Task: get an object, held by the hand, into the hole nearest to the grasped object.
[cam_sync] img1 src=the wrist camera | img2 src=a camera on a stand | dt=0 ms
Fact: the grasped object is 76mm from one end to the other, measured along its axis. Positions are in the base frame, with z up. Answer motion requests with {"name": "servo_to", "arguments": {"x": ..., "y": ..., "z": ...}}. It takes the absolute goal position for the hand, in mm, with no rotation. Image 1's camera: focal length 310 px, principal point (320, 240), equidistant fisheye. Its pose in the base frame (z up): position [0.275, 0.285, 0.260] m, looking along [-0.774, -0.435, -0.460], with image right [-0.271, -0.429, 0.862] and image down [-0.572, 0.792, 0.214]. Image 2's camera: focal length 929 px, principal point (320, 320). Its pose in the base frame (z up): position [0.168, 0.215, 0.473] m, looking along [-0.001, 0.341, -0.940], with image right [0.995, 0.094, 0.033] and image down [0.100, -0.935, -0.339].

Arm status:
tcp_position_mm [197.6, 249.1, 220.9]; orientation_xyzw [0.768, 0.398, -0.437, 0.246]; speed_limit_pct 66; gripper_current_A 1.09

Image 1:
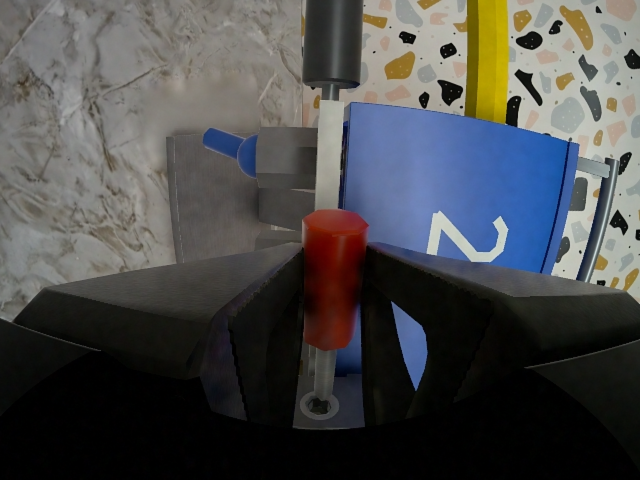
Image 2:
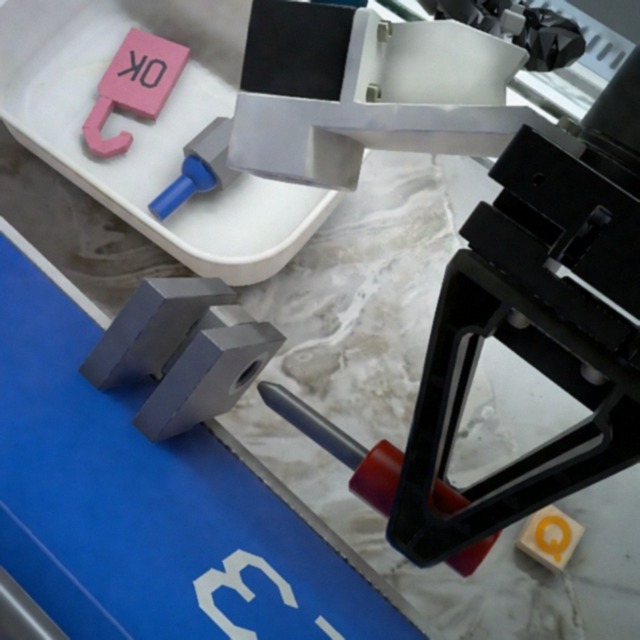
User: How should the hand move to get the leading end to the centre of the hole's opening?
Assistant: {"name": "servo_to", "arguments": {"x": 194.2, "y": 252.2, "z": 219.9}}
